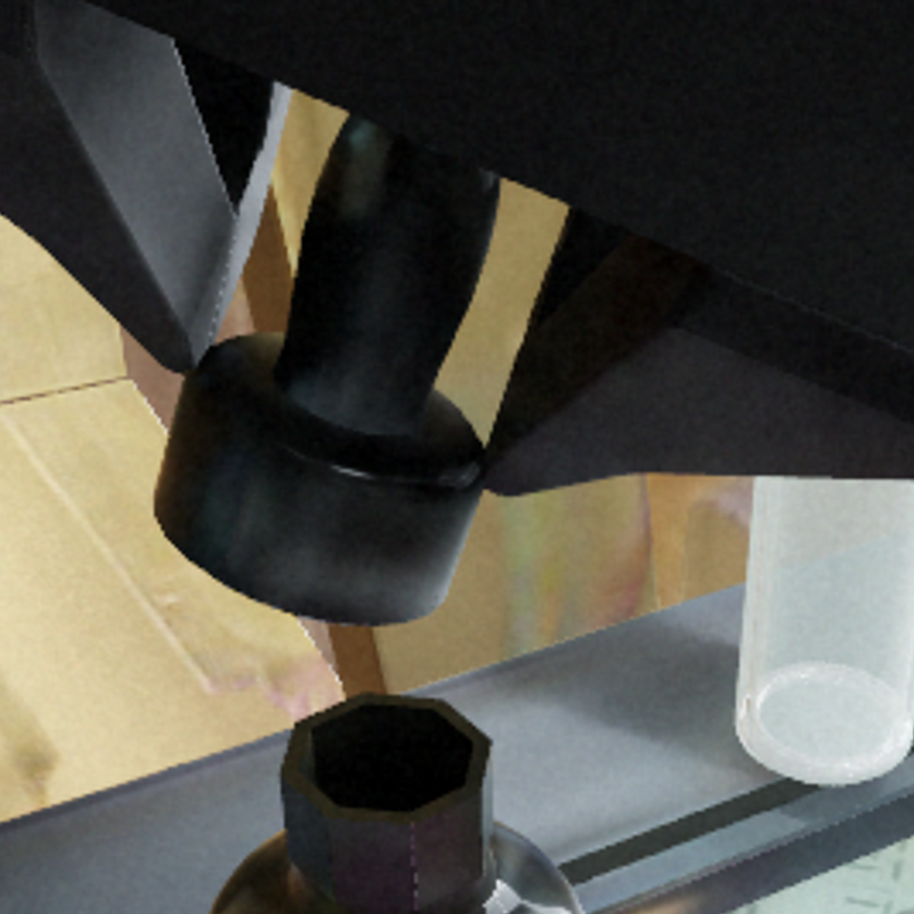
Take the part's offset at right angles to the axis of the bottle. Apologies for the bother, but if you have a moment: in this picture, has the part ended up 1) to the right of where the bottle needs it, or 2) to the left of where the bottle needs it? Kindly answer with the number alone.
2
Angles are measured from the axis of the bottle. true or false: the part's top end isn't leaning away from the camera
false
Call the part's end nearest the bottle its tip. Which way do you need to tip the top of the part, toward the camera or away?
toward
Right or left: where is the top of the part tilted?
right
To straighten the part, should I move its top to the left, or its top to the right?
Top to the left
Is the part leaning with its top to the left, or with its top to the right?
Top to the right
